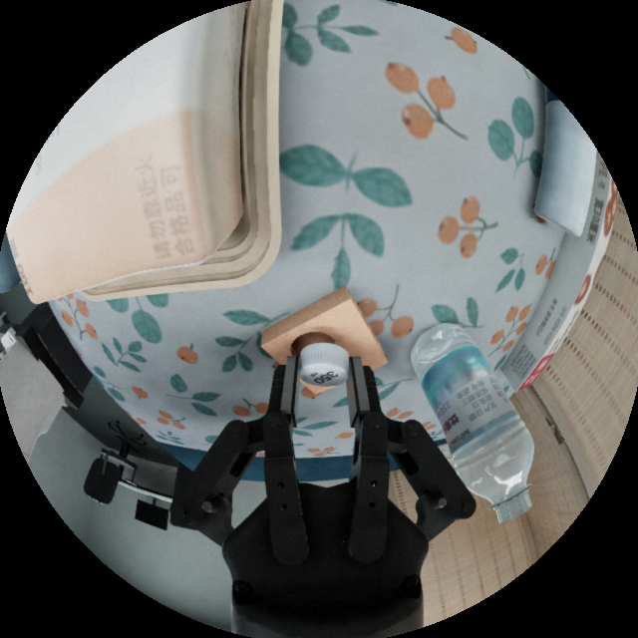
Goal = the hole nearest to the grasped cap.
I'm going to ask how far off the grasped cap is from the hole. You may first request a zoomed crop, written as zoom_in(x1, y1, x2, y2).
zoom_in(260, 290, 360, 390)
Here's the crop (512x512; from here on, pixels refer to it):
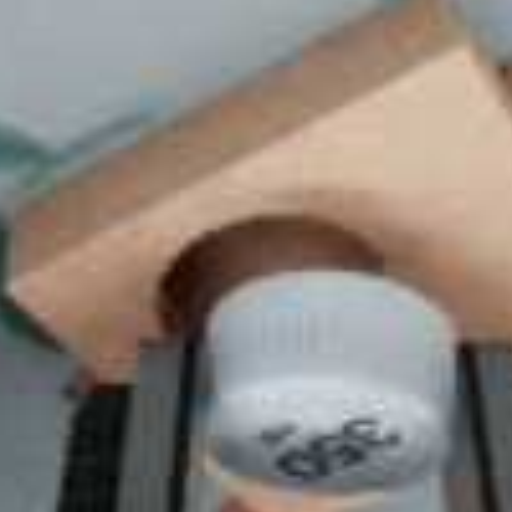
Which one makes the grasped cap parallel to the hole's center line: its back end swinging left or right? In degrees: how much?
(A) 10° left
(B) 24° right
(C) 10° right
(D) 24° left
C
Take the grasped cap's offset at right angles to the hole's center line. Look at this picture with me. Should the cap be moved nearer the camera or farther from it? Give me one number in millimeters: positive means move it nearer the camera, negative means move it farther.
-9.2 mm
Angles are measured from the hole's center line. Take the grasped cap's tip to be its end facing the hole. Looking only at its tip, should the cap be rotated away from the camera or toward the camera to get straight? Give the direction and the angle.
Away from the camera, 11°
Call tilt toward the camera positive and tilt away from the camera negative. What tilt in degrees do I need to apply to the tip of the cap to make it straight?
-11°
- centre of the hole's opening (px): [274, 305]
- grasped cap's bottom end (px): [330, 339]
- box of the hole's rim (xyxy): [155, 215, 392, 383]
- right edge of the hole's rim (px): [392, 291]
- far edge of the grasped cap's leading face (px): [339, 398]
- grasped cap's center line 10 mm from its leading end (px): [326, 413]
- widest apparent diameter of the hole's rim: 238 px
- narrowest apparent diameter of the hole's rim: 167 px
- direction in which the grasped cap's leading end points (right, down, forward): [0.07, -0.75, 0.65]
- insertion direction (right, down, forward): [-0.09, -0.60, 0.79]
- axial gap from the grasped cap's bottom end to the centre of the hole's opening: 15.9 mm
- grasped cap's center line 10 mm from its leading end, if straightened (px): [340, 403]
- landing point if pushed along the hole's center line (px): [318, 250]
